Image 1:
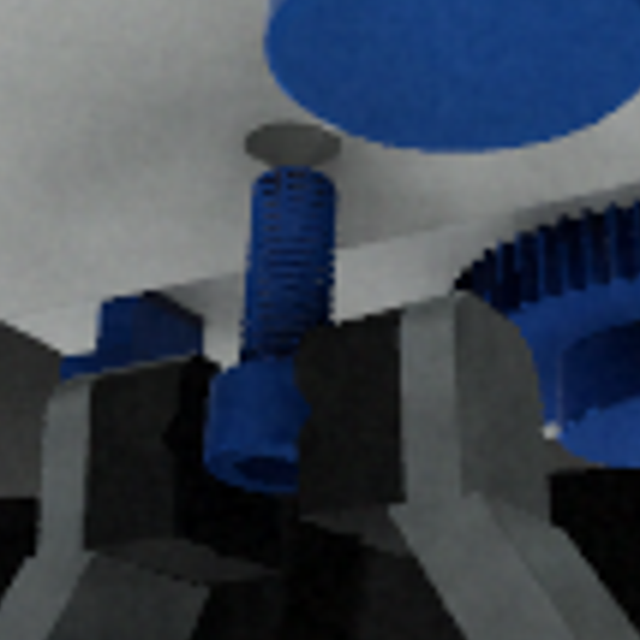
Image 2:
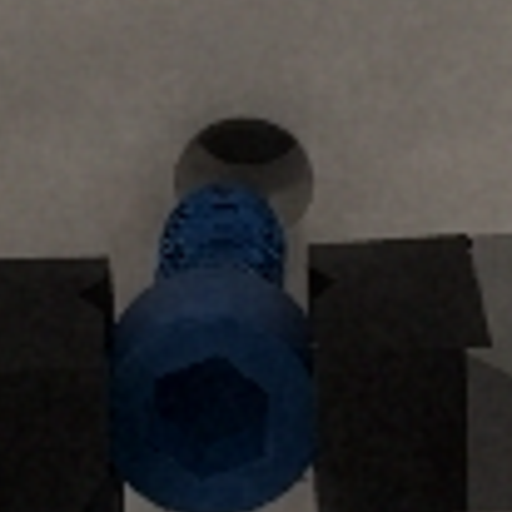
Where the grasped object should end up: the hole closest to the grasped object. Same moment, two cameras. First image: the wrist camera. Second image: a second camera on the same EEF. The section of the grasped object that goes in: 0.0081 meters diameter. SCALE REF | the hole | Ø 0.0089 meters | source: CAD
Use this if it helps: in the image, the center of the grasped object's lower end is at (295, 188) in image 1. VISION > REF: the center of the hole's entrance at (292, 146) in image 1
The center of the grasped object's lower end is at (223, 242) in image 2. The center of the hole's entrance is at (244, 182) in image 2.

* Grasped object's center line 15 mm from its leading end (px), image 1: (286, 332)
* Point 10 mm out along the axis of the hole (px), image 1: (290, 243)
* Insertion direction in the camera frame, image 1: [0.04, -0.84, 0.54]
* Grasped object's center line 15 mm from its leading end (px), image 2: (217, 329)
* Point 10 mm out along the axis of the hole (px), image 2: (241, 244)
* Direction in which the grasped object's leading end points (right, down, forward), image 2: [-0.01, -0.29, 0.96]
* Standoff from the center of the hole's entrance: 2.6 mm
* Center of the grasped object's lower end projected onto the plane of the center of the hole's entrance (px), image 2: (224, 226)
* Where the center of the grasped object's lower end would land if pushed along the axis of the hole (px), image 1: (296, 163)
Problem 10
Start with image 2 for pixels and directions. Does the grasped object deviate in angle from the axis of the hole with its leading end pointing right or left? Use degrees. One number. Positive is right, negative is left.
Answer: 0
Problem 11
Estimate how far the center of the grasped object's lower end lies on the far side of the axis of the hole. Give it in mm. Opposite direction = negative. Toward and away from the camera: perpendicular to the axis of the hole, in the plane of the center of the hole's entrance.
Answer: 3.2
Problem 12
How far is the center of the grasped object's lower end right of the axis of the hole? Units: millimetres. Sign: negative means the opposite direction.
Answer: -1.1
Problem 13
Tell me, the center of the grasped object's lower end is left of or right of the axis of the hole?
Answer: Left
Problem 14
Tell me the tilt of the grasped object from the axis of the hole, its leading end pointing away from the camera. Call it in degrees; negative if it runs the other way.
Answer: 3
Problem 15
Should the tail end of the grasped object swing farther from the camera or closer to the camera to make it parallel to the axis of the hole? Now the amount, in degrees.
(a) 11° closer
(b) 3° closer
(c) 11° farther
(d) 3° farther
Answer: d
